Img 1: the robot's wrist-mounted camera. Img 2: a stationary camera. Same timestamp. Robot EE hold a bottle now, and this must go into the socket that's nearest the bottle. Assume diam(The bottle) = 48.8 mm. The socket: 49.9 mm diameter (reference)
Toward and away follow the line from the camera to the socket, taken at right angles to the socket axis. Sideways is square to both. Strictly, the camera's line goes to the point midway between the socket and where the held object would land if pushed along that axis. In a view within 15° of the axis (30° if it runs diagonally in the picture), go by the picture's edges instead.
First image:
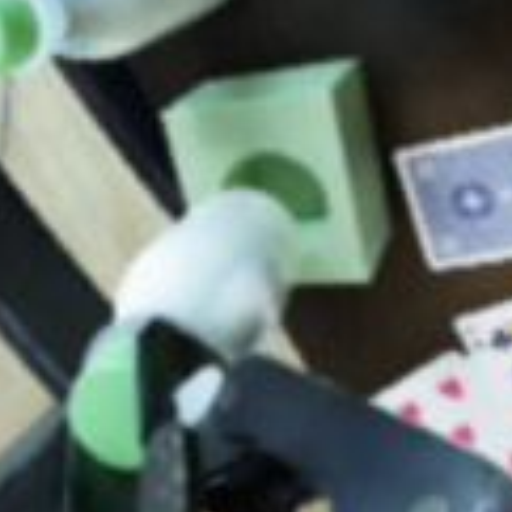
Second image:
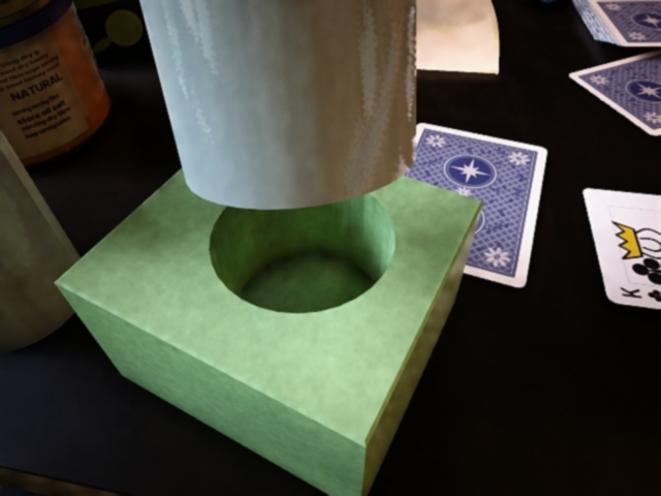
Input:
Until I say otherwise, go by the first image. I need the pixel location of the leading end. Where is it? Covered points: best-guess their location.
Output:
(241,247)
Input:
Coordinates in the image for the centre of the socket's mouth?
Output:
(273,205)
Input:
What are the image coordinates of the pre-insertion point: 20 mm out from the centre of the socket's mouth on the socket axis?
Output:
(258,224)
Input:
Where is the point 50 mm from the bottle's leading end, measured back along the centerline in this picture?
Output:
(219,278)
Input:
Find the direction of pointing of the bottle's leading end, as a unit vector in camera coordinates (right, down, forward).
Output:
[0.17, -0.15, 0.97]
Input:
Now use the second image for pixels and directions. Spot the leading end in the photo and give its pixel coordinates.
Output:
(301,158)
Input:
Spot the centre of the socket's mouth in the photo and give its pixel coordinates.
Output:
(302,235)
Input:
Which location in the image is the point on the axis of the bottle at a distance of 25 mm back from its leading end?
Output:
(285,33)
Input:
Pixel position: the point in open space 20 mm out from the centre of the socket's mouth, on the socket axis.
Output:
(297,179)
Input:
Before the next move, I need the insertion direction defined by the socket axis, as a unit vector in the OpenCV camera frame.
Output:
[0.02, 0.65, 0.76]
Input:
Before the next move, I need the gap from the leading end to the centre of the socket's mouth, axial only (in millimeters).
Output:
31.3 mm
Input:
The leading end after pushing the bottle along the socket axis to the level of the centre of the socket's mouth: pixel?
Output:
(308,252)
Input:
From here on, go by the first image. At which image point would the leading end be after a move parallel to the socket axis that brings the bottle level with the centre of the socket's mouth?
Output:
(266,215)
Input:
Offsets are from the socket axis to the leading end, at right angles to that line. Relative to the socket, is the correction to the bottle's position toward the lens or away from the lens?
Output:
Toward the lens
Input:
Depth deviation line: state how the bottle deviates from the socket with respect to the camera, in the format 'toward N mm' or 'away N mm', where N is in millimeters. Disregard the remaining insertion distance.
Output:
away 6.4 mm
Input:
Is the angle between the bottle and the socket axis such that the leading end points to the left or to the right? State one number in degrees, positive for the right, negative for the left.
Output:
-1
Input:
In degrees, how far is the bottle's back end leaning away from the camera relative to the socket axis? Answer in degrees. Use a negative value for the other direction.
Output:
-19
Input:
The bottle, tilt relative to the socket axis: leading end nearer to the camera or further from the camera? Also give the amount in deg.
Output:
further, 19°
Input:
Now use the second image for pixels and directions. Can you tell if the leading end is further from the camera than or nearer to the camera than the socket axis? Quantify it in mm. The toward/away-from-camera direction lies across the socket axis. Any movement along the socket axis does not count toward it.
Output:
nearer, 6.3 mm
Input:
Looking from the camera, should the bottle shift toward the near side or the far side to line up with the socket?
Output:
Far side
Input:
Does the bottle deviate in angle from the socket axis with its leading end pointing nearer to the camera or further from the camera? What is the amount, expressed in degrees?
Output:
nearer, 19°
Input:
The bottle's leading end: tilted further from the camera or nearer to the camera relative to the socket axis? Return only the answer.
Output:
nearer
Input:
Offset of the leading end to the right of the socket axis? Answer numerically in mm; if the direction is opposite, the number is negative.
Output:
1.3
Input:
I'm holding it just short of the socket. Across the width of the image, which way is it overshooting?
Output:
To the right.
